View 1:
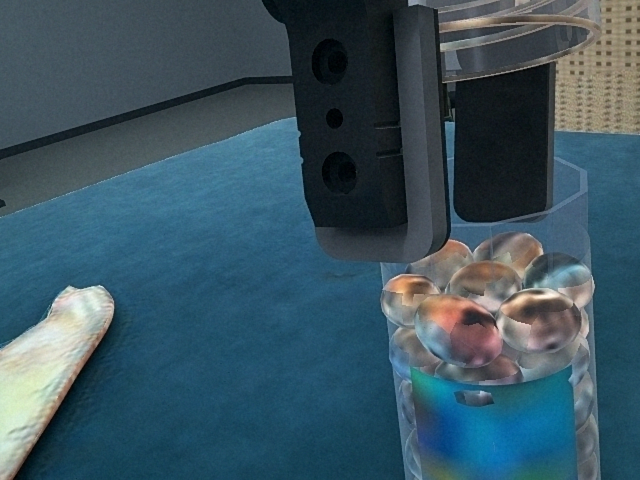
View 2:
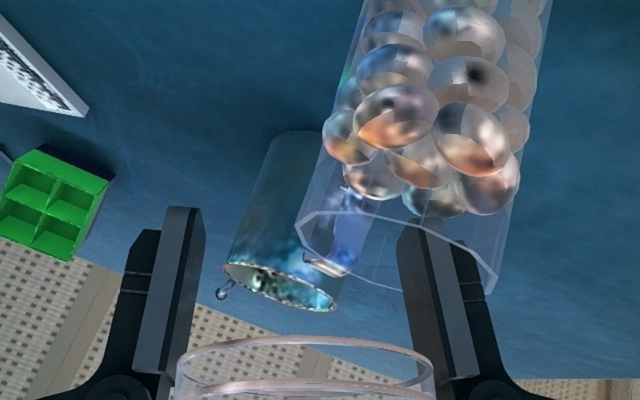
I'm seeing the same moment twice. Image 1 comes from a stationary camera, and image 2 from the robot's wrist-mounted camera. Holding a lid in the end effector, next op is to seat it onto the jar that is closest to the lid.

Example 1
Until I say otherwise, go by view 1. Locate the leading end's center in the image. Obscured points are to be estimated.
[448, 62]

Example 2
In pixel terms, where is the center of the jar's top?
[475, 184]

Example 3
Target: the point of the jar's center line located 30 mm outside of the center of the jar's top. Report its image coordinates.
[465, 52]

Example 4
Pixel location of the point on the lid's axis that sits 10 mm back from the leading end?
[444, 10]

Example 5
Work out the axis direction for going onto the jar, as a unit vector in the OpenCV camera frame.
[0.17, 0.90, 0.39]

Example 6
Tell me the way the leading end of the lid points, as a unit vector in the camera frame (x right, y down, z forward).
[0.09, 0.99, 0.09]

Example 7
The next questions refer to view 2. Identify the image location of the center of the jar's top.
[392, 259]

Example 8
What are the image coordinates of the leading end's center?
[305, 368]

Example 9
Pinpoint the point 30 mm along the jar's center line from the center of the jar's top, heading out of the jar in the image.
[356, 385]

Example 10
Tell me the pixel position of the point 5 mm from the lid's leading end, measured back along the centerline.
[304, 392]

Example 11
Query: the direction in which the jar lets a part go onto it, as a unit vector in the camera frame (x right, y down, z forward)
[0.31, -0.87, 0.39]

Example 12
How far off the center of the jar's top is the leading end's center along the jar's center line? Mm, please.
30.0 mm

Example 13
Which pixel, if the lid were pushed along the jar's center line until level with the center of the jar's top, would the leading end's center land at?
[345, 245]

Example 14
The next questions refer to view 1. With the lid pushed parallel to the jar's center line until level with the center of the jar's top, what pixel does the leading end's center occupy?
[460, 203]

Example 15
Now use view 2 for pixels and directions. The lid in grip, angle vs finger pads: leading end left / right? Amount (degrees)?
Right, 1 deg

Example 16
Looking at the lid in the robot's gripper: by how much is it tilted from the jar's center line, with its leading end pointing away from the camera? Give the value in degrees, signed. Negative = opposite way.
6

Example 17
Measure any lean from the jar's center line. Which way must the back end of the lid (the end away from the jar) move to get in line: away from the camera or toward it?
Away from the camera

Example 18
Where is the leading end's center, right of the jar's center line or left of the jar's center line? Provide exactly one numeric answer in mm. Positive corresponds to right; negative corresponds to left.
-11.5

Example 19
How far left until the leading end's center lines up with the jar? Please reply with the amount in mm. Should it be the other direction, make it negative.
-11.5

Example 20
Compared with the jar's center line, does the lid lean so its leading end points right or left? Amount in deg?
Left, 17 deg

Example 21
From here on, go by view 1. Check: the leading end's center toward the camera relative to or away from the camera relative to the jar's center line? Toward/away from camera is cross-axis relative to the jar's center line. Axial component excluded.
Toward

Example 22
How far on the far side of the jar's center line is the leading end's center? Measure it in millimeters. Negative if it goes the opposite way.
-11.0
